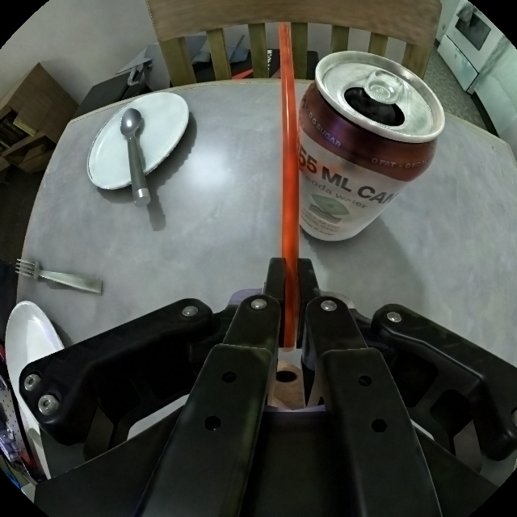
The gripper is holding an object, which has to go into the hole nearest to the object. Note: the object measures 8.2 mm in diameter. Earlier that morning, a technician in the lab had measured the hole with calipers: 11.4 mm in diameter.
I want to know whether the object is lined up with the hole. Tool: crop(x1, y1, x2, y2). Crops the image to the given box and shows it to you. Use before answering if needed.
crop(220, 270, 340, 390)
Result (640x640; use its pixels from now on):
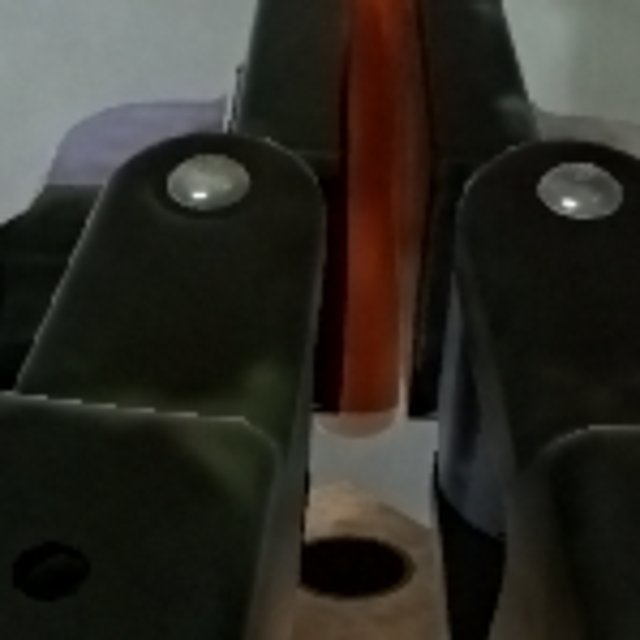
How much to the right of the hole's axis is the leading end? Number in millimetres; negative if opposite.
0
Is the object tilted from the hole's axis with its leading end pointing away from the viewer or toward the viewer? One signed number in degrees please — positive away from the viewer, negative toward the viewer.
-4
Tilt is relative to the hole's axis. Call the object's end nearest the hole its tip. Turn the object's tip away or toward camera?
away
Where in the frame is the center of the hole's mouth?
(348, 566)
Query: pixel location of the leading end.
(353, 425)
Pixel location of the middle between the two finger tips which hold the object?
(372, 35)
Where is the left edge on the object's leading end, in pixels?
(309, 423)
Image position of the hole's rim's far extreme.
(349, 538)
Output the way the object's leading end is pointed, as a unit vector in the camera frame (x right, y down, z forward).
[-0.03, 1.00, -0.04]
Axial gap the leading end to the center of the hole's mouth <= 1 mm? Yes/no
no
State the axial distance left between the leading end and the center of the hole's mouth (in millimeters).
17
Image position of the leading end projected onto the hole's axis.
(356, 415)
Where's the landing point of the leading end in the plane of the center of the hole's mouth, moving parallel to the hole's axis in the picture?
(345, 577)
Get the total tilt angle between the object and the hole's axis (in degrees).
4
